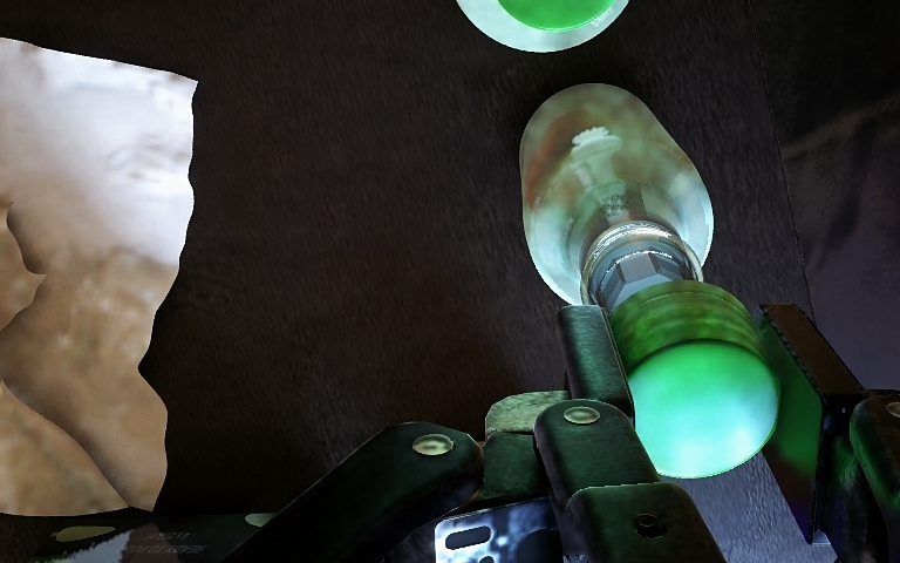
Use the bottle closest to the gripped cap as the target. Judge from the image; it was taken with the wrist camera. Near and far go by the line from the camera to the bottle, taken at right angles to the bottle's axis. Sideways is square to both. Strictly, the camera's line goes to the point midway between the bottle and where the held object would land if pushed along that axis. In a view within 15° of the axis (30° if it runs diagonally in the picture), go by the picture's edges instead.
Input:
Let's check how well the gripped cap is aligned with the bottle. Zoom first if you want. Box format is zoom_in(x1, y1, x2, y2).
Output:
zoom_in(540, 130, 900, 490)
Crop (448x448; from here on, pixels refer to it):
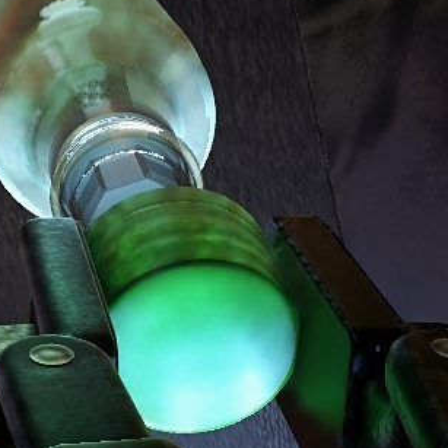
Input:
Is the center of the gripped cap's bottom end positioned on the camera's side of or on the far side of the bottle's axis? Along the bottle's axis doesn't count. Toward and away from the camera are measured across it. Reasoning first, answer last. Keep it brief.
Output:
Leading end at (168, 271), bottle at (141, 232)
Gap along the axis ≈ 32.7 mm
Pushed straight on, it lands at (135, 190)
Its miss has a component of 41.2 px towards the camera
Scale that way ≈ 6.04 px/mm
Offset = 41.2 / 6.04 = 6.8 mm
=> camera's side
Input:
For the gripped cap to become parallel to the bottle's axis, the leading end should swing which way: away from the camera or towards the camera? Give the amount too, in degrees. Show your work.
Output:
If it were straight, the gripped cap would be seen about 24° from end-on
It's seen about 34° from end-on
Its tail end leans 34 - 24 = 10° away from the camera, so its leading end points towards the camera
=> away, 10°
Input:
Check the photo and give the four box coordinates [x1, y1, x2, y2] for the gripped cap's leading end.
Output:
[69, 184, 268, 352]
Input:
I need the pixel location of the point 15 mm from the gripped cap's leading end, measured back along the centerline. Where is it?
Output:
(190, 338)
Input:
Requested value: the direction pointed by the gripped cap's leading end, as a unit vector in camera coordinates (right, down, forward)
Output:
[0.02, -0.48, 0.88]
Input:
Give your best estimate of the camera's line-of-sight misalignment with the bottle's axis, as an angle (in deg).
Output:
22°
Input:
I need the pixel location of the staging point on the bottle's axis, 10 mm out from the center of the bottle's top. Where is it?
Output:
(150, 256)
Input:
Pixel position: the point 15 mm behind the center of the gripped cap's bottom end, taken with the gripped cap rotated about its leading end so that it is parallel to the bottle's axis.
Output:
(187, 319)
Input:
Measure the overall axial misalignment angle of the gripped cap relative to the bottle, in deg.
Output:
10°
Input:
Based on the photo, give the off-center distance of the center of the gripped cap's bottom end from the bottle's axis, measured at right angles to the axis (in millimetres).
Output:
7.0 mm
